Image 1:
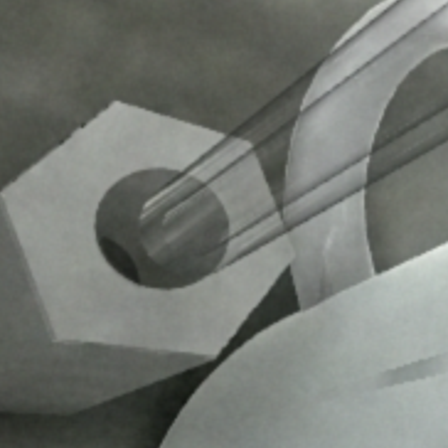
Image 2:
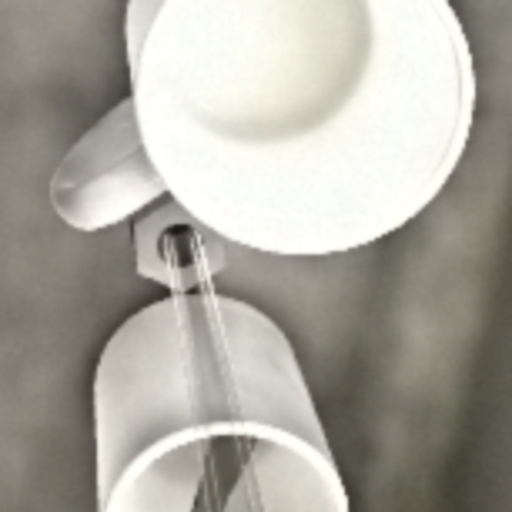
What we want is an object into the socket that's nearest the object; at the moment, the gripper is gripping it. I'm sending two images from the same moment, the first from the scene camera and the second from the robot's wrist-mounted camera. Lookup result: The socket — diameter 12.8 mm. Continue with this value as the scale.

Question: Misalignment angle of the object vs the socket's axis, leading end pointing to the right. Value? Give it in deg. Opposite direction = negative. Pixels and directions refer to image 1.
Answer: 1
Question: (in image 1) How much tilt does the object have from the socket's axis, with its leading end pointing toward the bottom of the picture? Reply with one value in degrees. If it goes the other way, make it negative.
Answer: 1
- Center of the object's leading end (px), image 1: (193, 228)
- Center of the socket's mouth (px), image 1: (166, 227)
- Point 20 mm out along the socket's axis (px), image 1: (259, 165)
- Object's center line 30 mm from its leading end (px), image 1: (351, 121)
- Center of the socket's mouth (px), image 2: (180, 245)
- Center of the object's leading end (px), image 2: (181, 241)
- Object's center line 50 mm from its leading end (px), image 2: (198, 319)
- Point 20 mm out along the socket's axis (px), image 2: (187, 273)
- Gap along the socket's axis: 2 mm
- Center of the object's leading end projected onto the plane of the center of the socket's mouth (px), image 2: (181, 239)
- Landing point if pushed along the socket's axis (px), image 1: (185, 233)
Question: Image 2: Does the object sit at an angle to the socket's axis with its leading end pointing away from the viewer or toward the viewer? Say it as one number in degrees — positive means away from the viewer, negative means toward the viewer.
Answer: 0
